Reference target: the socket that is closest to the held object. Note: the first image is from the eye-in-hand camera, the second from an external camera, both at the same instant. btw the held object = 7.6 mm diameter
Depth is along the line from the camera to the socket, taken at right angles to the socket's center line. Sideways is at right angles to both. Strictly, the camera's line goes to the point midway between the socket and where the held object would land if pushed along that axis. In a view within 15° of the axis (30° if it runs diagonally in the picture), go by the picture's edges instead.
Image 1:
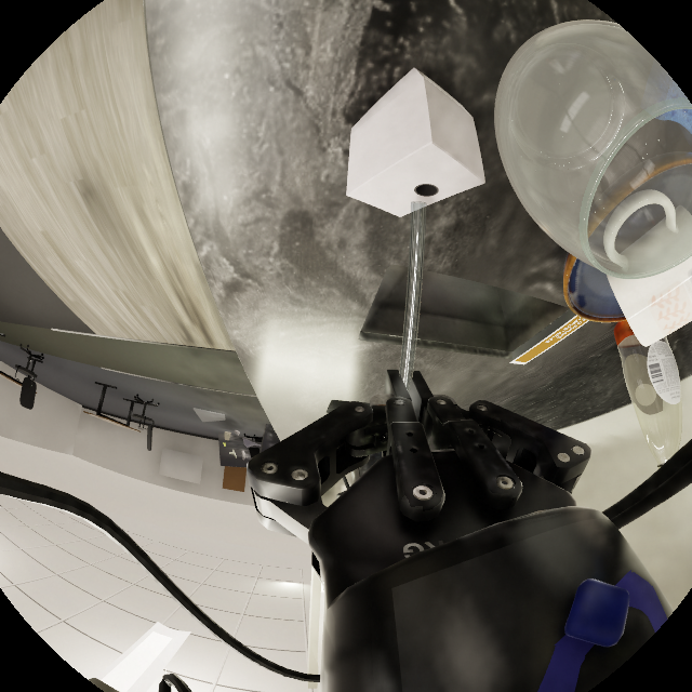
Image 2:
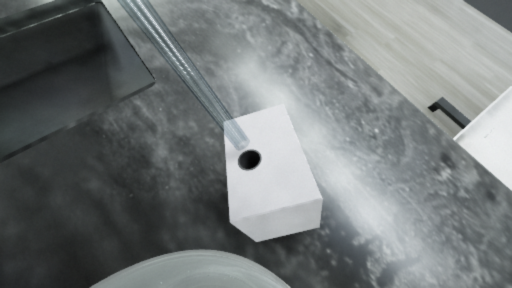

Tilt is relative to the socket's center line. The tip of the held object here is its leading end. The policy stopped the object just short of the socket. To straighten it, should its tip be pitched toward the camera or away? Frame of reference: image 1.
Its tip should be pitched away from the camera.
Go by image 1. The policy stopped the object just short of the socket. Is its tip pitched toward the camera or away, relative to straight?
Its tip is pitched toward the camera.
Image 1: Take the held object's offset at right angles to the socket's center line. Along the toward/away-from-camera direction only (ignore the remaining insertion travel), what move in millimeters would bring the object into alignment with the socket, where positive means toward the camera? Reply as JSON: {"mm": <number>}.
{"mm": 5}
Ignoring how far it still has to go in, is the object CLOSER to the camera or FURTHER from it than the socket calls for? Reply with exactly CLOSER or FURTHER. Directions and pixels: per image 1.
FURTHER
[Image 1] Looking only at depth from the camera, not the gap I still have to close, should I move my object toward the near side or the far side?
Toward the near side.
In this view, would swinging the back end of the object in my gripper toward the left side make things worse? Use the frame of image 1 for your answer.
Yes
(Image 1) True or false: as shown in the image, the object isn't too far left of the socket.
False
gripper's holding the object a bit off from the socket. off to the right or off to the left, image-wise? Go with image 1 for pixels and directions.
to the left
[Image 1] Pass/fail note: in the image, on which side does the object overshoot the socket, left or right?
Left
